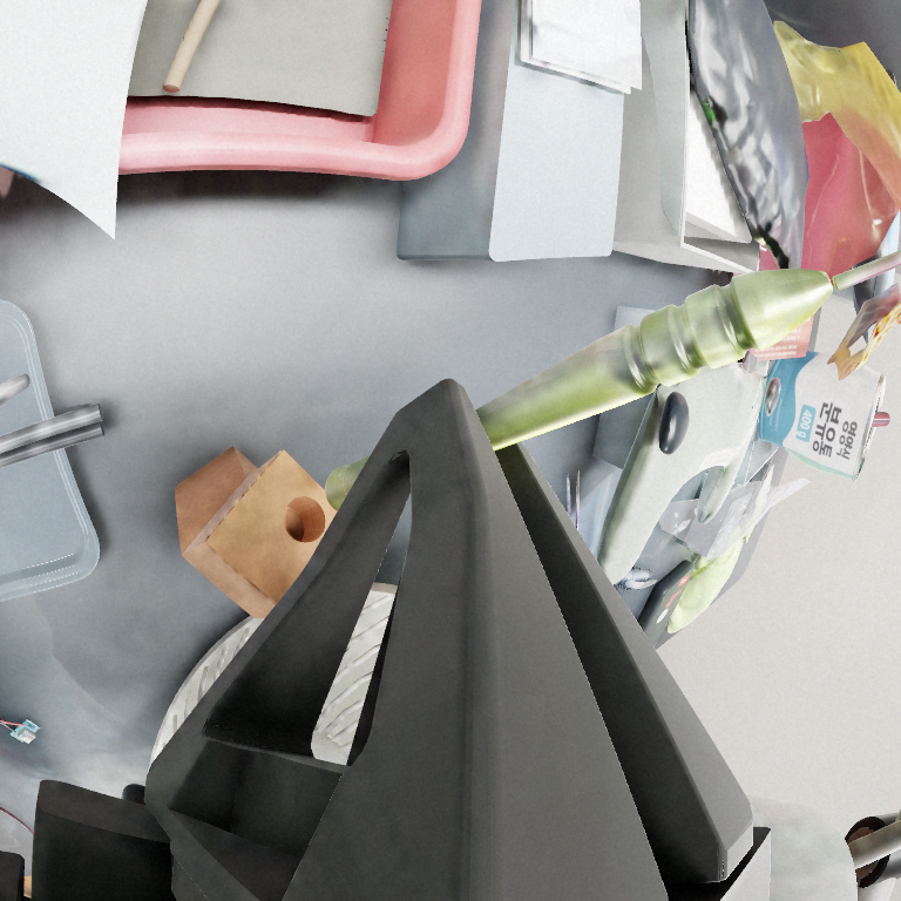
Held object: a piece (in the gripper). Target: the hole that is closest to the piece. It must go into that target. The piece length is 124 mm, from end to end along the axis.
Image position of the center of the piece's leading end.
(342, 491)
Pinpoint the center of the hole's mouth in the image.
(304, 519)
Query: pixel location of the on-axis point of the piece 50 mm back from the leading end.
(514, 415)
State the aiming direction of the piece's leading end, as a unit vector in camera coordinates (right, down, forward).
[-0.69, 0.29, 0.66]
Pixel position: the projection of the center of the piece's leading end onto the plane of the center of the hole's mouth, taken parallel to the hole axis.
(313, 505)
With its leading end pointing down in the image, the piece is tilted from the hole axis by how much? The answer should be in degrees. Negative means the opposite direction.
0
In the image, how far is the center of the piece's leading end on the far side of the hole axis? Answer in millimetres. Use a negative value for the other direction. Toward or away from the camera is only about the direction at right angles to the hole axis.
4.0
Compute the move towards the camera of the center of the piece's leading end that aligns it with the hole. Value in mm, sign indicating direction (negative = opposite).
4.0
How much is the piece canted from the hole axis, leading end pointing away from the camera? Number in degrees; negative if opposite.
-1
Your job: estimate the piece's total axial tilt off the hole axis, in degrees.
1°
